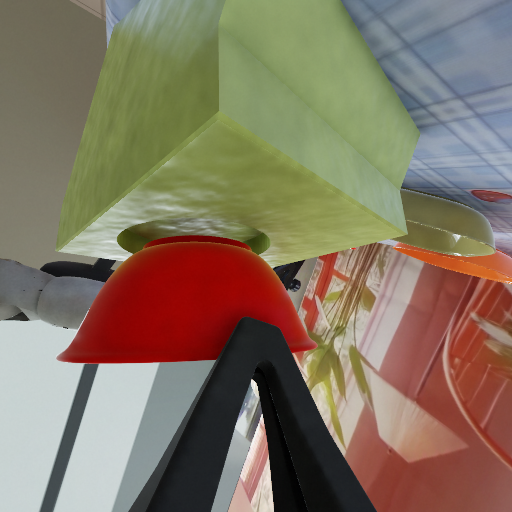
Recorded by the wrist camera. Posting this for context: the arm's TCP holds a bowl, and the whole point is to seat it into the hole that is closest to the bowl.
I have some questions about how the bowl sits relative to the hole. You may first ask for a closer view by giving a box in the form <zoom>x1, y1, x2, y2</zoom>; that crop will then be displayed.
<zoom>20, 120, 290, 390</zoom>
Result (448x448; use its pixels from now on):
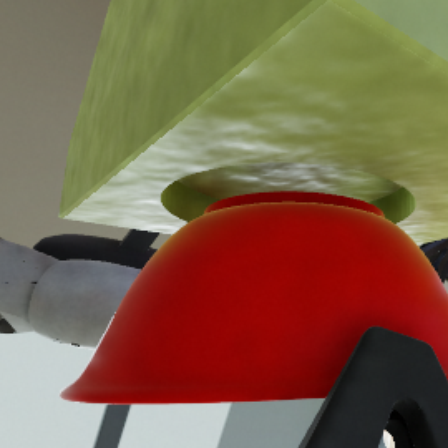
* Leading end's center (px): (297, 219)
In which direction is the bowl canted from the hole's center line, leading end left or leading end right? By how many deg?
0 degrees
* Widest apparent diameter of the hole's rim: 254 px
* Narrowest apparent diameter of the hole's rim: 76 px
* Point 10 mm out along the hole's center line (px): (294, 240)
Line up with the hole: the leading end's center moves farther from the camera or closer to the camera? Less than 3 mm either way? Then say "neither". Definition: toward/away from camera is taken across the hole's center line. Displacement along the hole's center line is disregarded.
Farther
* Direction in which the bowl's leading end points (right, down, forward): [-0.03, -0.97, 0.25]
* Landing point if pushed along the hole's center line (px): (297, 203)
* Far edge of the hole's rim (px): (294, 239)
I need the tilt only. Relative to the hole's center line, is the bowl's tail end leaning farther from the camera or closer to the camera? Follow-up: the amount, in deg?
Farther, 1 degree
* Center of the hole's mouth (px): (294, 210)
